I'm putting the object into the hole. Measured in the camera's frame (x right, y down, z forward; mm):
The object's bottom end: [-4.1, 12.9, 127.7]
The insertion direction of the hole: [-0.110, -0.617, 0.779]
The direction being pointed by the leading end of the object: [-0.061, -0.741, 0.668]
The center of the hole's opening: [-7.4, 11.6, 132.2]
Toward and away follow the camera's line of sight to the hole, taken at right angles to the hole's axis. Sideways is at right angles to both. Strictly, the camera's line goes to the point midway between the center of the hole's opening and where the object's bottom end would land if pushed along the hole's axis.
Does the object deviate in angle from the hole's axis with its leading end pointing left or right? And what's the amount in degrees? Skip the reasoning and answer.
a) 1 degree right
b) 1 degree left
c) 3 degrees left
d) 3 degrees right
d

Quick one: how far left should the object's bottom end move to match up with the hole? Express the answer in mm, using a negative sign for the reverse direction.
2.9

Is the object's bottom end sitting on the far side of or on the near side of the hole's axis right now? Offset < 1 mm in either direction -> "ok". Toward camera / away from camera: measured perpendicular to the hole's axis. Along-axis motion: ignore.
Near side

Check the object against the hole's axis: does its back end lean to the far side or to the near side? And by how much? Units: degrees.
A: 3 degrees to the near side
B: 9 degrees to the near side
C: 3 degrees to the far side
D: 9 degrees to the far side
D
